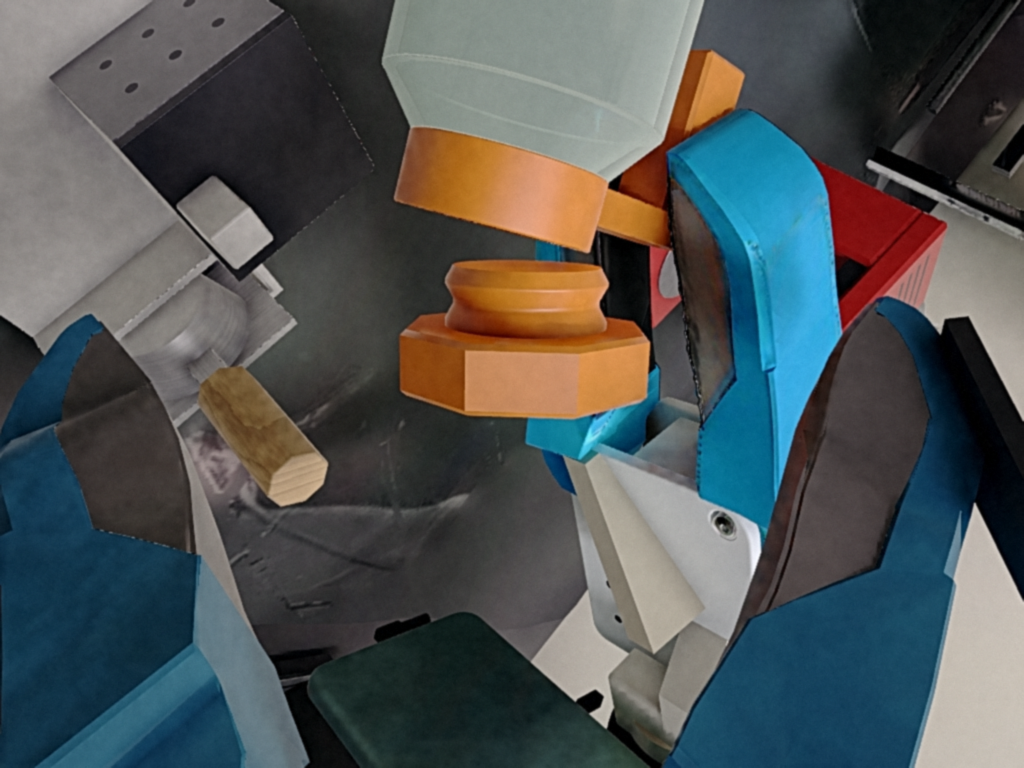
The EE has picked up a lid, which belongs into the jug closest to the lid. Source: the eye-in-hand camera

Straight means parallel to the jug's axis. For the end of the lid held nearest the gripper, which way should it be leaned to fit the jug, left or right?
left

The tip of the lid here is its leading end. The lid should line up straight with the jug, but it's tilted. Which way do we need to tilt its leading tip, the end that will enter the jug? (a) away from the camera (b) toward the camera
a

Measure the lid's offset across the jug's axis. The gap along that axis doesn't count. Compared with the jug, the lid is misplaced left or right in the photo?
Right

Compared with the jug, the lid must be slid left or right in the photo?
Left
